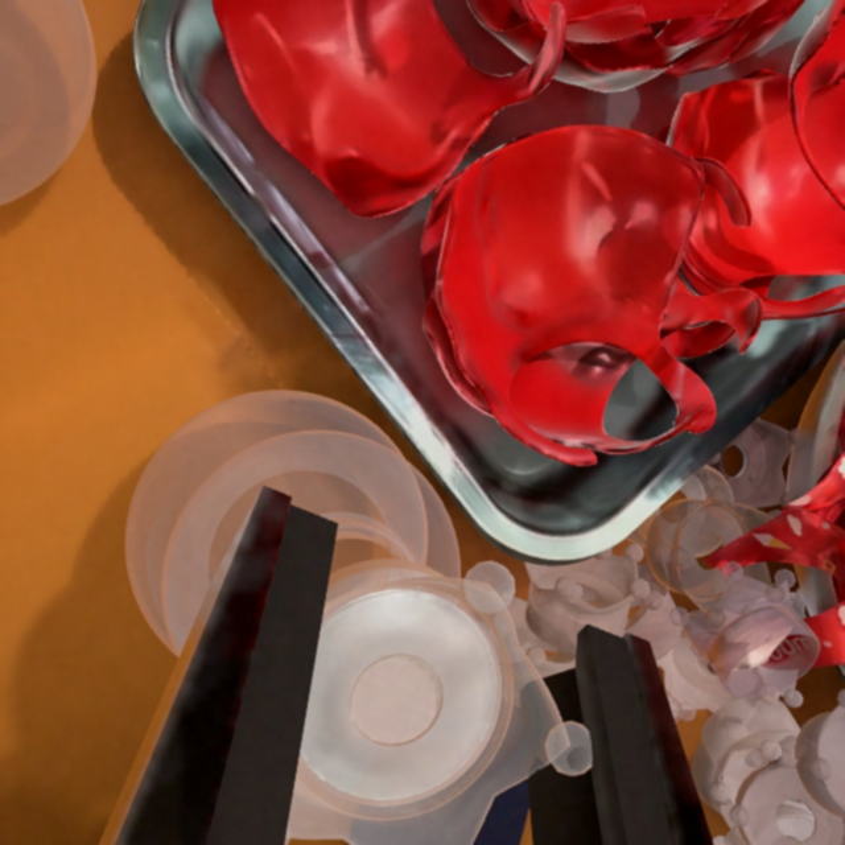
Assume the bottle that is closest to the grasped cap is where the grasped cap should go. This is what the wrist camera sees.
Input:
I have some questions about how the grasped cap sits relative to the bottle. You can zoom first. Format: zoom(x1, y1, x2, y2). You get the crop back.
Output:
zoom(160, 445, 560, 845)
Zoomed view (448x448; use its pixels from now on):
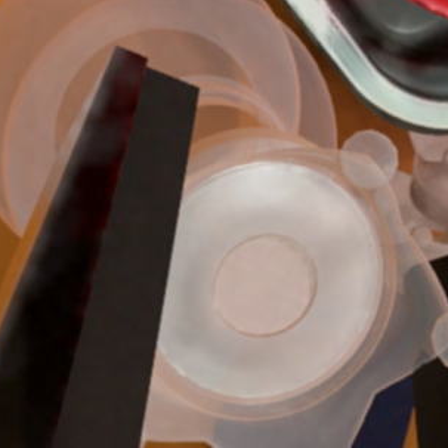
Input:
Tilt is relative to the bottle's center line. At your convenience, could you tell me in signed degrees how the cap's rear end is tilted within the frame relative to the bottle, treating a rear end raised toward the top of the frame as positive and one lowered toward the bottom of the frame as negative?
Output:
-2.7°
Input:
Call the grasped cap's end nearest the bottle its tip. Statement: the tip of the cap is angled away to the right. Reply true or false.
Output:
true
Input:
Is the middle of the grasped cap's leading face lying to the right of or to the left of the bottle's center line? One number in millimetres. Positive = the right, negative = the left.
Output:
0
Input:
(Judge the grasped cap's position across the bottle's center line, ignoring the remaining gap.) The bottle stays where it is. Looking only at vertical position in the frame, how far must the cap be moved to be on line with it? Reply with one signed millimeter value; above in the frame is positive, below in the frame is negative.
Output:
+2 mm
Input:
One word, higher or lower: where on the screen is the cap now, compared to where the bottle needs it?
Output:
lower
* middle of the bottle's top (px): (209, 190)
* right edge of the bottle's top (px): (302, 183)
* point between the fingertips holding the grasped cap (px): (310, 180)
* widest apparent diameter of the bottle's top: 200 px
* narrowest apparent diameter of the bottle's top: 183 px
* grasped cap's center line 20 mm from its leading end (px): (273, 302)
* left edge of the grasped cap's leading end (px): (124, 256)
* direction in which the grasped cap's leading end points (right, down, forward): [-0.22, -0.06, 0.97]
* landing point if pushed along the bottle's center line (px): (210, 200)
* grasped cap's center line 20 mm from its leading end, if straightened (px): (285, 294)
